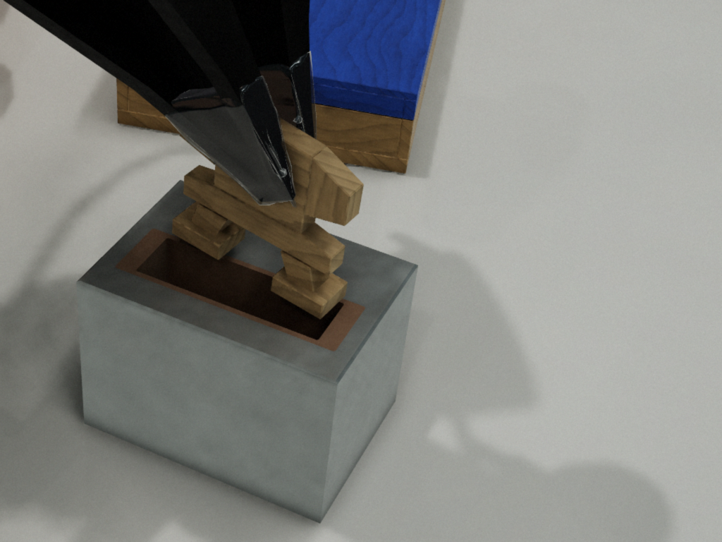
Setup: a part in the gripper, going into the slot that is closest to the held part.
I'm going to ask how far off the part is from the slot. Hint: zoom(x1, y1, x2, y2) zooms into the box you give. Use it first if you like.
zoom(40, 80, 460, 500)
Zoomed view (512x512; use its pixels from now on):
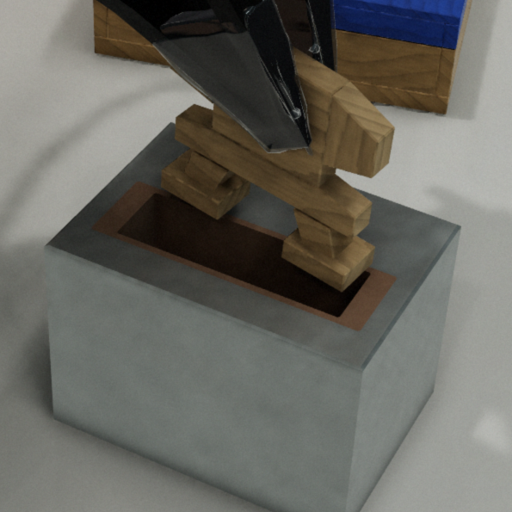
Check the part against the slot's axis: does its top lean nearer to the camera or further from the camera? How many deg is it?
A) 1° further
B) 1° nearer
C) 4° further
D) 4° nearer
D
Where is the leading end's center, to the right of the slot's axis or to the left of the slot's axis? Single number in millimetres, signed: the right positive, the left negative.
4.0
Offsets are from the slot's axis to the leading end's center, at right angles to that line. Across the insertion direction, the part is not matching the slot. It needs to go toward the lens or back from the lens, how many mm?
Toward the lens, 5.0 mm.
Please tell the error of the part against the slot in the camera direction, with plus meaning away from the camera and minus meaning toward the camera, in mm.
+5.0 mm
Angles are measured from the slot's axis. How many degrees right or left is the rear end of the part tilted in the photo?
2° right.
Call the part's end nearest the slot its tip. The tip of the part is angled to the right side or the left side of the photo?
It is angled to the left side.
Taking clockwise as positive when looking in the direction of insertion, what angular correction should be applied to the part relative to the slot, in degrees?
-9°
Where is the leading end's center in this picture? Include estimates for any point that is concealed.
(265, 225)
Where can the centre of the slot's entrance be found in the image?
(243, 252)
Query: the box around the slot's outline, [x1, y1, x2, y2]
[116, 192, 371, 317]
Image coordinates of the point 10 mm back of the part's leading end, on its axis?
(269, 188)
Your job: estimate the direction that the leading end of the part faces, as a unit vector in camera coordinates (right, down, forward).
[-0.13, 0.72, 0.68]
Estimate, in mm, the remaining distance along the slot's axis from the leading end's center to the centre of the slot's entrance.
3.4 mm
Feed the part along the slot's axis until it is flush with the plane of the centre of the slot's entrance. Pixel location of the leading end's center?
(264, 238)
